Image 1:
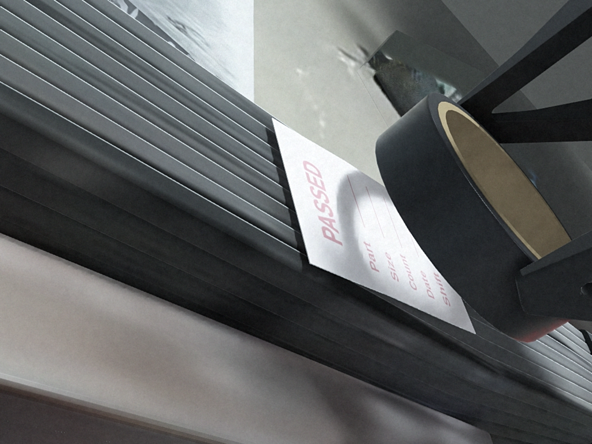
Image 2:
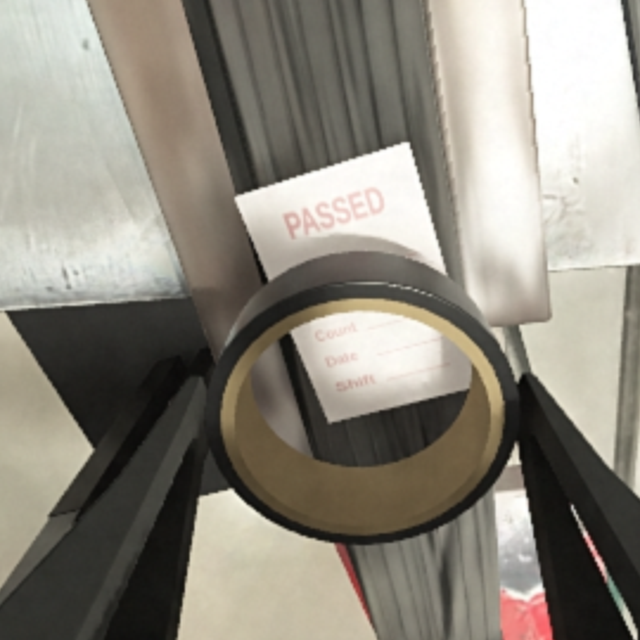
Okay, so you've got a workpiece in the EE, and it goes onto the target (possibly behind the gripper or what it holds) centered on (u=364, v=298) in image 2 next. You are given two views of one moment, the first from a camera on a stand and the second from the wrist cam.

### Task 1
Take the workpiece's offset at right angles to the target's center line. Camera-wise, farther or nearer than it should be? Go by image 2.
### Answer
Farther
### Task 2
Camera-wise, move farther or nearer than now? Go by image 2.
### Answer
Nearer
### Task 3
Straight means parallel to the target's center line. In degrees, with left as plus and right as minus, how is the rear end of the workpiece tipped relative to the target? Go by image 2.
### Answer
-3°
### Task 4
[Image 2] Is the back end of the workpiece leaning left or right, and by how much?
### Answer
Right, 3°
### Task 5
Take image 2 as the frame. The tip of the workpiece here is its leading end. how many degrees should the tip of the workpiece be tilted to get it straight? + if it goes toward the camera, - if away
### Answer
+2°
